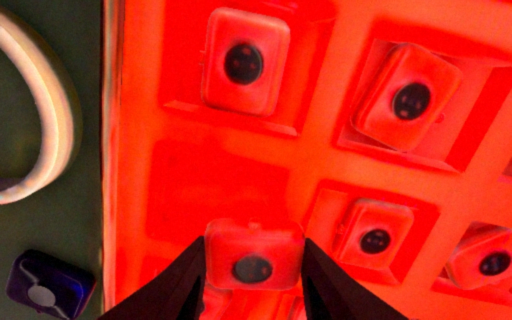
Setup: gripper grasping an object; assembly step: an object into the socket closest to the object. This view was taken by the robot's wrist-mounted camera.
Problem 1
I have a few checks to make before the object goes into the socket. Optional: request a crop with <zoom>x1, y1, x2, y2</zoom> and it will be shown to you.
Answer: <zoom>120, 10, 430, 320</zoom>
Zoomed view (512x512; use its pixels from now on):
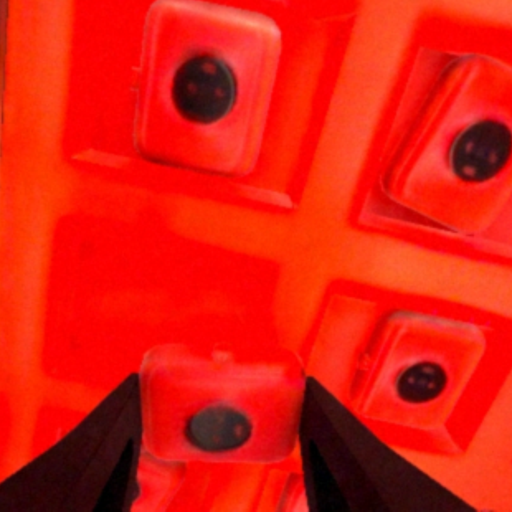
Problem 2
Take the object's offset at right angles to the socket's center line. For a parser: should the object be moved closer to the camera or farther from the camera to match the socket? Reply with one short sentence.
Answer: It should be moved closer to the camera.
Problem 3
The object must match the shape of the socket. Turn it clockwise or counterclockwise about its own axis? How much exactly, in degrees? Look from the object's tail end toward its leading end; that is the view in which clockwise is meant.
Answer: 11° clockwise
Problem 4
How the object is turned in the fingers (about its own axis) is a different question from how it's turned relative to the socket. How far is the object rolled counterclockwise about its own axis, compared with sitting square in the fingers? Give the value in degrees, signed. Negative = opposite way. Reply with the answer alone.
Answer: -1
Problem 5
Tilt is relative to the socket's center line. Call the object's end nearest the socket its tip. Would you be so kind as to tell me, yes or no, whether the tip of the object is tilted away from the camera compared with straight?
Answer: No
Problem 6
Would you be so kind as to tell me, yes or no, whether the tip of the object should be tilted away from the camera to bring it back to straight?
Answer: Yes
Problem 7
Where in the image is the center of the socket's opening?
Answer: (158, 329)
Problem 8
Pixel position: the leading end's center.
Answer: (221, 394)
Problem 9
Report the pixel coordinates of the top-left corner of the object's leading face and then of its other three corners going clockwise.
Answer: (141, 339), (305, 344), (291, 441), (146, 437)
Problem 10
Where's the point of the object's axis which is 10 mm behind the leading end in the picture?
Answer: (221, 424)
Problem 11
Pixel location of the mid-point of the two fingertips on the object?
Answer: (221, 392)
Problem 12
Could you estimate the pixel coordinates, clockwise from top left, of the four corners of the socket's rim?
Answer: (63, 233), (277, 280), (238, 410), (50, 373)
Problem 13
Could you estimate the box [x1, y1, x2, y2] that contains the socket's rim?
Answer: [50, 233, 277, 410]
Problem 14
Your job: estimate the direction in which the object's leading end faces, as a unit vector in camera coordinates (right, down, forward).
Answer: [0.00, -0.42, 0.91]
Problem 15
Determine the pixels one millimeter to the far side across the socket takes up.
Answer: 2.8
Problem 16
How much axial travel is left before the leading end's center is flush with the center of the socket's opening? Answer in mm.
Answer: 18.2 mm
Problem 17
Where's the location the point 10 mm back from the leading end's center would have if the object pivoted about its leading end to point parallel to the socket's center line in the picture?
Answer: (220, 421)
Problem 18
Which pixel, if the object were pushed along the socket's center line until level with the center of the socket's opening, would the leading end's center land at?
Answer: (223, 354)
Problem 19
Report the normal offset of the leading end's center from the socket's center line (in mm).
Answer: 21.5
